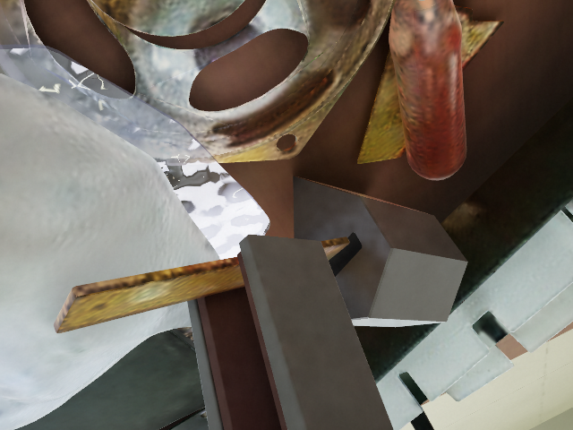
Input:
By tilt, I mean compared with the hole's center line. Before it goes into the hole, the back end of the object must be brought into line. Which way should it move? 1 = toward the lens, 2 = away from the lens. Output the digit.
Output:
2

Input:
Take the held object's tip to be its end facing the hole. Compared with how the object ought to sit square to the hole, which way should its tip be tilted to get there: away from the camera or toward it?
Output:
Toward it

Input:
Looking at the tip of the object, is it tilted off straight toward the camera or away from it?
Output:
Away

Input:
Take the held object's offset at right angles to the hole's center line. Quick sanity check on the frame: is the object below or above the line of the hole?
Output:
Above

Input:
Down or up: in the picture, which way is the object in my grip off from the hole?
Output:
up

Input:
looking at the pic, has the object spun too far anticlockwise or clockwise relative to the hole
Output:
clockwise

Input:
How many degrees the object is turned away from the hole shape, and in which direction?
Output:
10° clockwise

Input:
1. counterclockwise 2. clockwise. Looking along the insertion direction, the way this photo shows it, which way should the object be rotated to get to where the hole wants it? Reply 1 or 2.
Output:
1

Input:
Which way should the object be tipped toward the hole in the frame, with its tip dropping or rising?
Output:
dropping

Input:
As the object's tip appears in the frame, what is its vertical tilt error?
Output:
Tip tilted up
